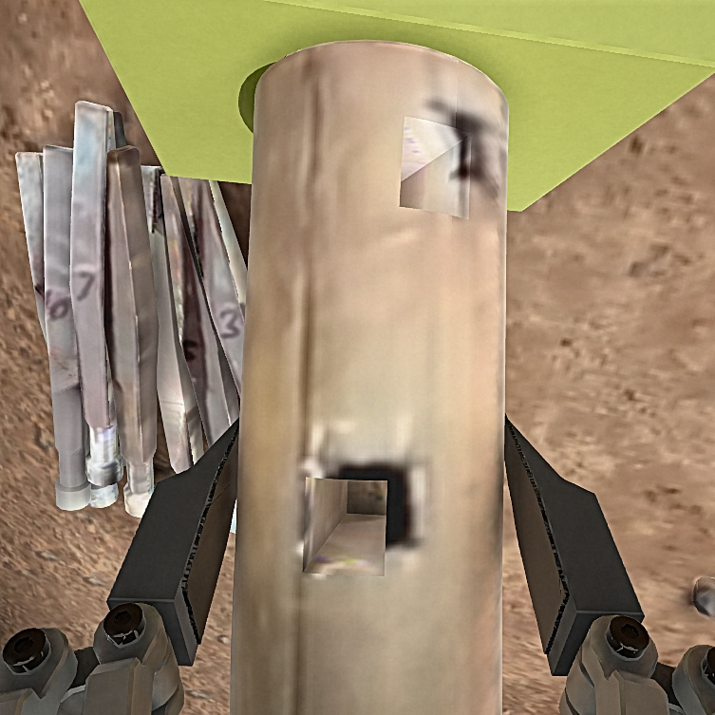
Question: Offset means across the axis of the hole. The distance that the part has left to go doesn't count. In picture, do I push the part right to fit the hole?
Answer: No

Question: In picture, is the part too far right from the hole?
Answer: Yes

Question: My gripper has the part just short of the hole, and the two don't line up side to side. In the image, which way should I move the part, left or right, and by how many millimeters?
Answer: Left, 7 mm

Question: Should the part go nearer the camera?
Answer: No
